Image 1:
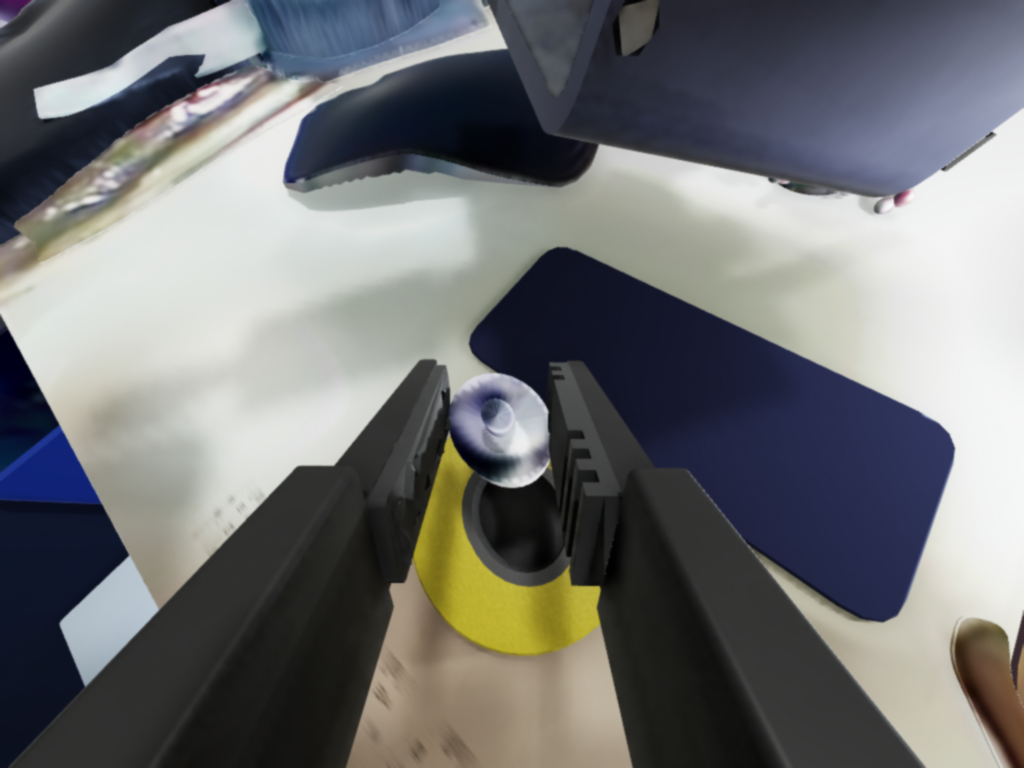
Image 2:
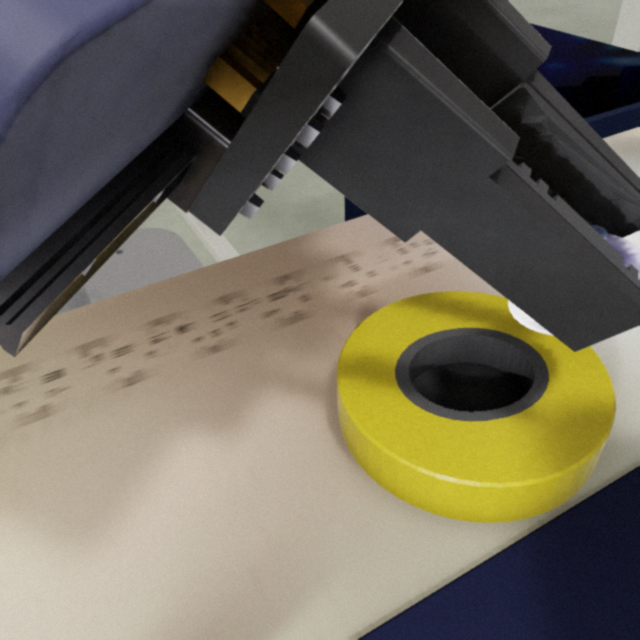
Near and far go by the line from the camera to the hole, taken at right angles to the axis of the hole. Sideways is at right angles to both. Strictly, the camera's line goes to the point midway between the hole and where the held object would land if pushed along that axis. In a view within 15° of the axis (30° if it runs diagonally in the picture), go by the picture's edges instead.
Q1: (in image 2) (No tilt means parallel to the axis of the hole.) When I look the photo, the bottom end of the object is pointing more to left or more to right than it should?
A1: right

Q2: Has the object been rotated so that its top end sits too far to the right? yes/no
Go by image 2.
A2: no

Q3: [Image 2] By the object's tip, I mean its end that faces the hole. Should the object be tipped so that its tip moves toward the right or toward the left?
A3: Its tip should move toward the left.

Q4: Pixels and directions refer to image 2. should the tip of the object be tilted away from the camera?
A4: no

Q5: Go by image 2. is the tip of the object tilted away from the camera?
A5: yes

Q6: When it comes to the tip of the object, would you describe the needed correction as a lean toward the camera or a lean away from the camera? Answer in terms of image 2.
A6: Toward

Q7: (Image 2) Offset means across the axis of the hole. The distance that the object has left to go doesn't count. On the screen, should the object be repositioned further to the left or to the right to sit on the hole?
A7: It should be repositioned further to the left.

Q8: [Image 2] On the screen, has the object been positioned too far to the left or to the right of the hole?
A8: It has been positioned too far to the right.

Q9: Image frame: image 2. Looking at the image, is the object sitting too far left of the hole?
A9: No
